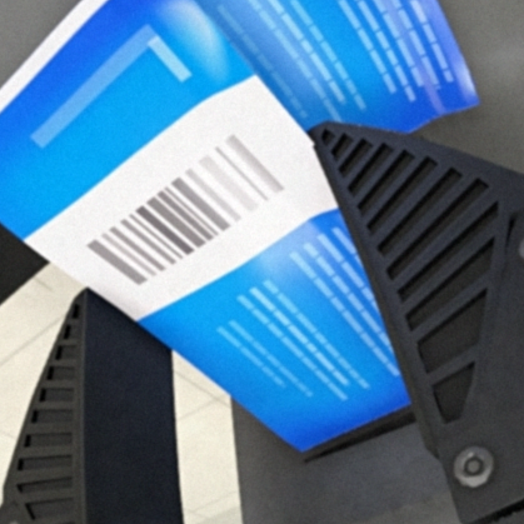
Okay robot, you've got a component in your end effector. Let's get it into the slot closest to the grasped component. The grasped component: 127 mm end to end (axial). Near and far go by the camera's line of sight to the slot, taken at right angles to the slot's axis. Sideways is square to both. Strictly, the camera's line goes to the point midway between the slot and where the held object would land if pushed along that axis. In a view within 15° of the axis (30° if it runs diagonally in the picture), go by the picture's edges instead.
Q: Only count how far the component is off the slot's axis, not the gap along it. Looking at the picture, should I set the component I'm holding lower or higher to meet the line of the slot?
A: lower
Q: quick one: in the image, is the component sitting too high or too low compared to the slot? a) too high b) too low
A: a
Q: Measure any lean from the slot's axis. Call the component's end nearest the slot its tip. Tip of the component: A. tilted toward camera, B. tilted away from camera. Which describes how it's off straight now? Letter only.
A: A
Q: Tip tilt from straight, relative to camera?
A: 6.8° toward the camera.
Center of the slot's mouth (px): [390, 424]
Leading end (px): [388, 414]
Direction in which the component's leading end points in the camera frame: [0.54, 0.48, 0.69]
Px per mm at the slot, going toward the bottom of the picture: 3.6
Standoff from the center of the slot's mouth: 4.0 mm
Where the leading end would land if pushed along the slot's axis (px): [393, 419]
